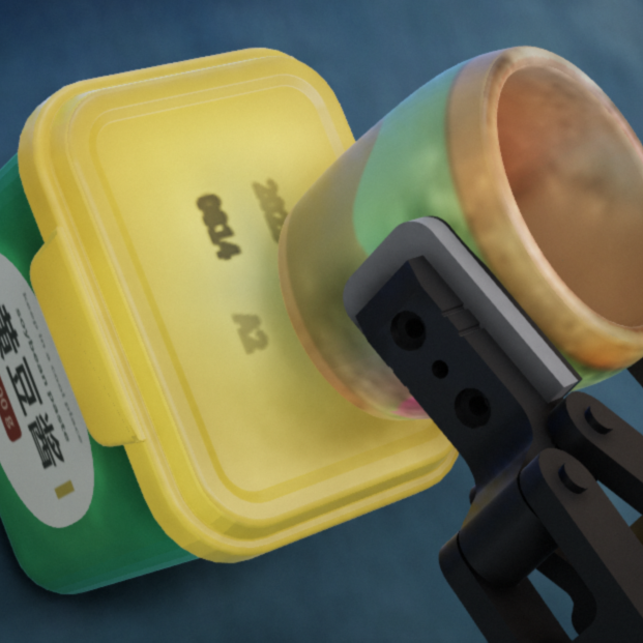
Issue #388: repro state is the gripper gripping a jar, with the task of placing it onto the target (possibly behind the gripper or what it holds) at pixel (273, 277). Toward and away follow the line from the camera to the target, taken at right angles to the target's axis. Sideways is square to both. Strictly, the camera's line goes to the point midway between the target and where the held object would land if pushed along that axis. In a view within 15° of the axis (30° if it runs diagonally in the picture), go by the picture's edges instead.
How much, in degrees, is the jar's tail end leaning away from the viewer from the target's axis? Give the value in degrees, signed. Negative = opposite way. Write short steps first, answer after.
Leading end at (357, 307)
50 mm back along its center line: (576, 199)
If it were straight, that would be at (536, 210)
The difference has a component of 47.2 px away from the viewer
At about 3.99 px/mm, that's 47.2 / 3.99 = 11.8 mm
Its tail end leans asin(11.8 / 50) = 14° that way, so its leading end points toward the viewer
Answer: 14
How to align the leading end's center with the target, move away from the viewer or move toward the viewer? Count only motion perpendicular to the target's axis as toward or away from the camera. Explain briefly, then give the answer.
Leading end at (357, 307), target at (273, 277)
Gap along the axis ≈ 5.0 mm
Pushed straight on, it lands at (341, 316)
Its miss has a component of 39.7 px away from the viewer
Scale that way ≈ 4.08 px/mm
Offset = 39.7 / 4.08 = 9.7 mm
Answer: toward
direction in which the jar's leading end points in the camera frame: [-0.72, 0.39, 0.57]
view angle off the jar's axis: 56 deg
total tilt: 14 deg
